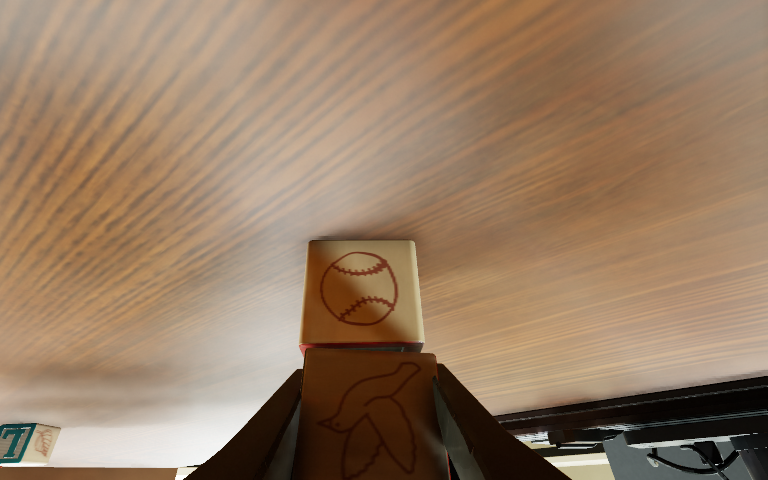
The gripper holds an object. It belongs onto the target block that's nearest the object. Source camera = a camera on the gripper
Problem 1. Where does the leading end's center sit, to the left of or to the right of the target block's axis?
Right

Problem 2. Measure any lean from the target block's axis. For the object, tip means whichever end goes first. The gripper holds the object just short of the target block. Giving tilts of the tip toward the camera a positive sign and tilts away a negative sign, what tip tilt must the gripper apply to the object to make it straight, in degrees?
+7°

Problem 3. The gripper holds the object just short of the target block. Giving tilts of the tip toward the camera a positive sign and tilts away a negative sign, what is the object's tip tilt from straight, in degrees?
-7°

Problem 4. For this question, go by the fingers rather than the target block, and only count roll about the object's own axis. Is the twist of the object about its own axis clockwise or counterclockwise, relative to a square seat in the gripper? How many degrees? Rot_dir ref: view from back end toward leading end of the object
8° clockwise

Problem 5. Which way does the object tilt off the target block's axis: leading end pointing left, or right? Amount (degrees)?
1° right

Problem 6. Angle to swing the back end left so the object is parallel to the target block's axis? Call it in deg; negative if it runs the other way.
-1

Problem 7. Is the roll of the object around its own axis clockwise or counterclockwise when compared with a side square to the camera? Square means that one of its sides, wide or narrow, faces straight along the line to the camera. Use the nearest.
Clockwise

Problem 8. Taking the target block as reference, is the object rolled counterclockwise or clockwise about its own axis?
Clockwise

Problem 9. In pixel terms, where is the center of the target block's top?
(362, 361)

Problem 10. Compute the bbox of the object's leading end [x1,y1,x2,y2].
[305, 344, 436, 392]

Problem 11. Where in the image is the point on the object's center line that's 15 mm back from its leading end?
(364, 434)

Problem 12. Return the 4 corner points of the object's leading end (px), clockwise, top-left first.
(305, 344), (436, 350), (409, 392), (305, 389)

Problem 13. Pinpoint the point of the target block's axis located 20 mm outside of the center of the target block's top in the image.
(362, 447)

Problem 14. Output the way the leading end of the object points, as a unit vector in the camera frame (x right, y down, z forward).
[-0.03, -0.76, 0.65]

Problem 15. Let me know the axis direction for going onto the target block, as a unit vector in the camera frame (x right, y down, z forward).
[-0.04, -0.83, 0.55]

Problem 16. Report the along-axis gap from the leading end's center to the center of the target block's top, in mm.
2.6

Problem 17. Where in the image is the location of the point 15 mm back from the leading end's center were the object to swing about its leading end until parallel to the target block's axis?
(365, 436)

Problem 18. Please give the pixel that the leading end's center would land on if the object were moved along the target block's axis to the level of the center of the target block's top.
(364, 361)

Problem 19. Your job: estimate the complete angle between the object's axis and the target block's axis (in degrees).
7
